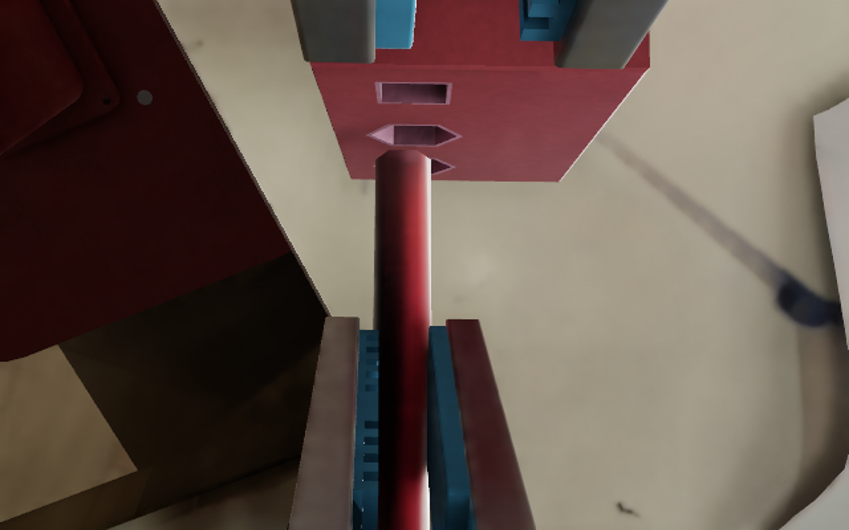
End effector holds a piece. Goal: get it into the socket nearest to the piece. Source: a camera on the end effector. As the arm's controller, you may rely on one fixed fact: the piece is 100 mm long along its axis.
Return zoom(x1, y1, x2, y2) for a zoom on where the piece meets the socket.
zoom(230, 0, 550, 320)
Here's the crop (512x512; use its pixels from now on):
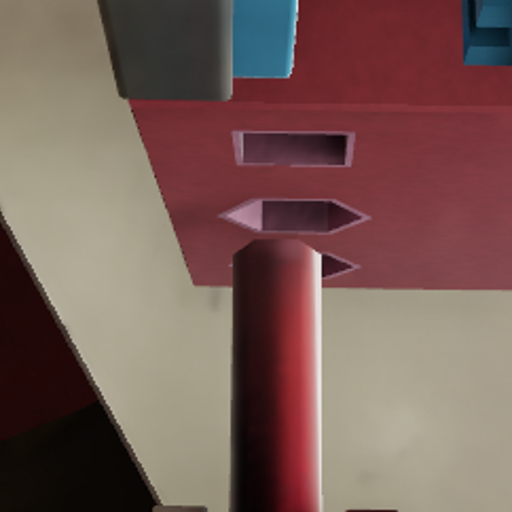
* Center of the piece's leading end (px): [276, 239]
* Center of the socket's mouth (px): [294, 216]
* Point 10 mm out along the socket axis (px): [293, 299]
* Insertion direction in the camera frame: [0.01, -0.99, 0.11]
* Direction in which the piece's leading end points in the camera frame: [0.00, -0.96, 0.28]
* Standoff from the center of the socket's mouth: 2.8 mm
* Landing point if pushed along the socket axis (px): [277, 216]
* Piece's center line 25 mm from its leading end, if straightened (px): [273, 449]
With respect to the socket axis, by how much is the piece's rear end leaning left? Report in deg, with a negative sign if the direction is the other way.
-1
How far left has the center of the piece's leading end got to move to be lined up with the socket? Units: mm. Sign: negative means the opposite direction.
-2.0
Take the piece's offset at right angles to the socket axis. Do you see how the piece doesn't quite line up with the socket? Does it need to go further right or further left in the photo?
It needs to go further right.
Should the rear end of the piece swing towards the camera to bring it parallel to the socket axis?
No
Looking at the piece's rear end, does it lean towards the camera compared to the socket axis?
Yes
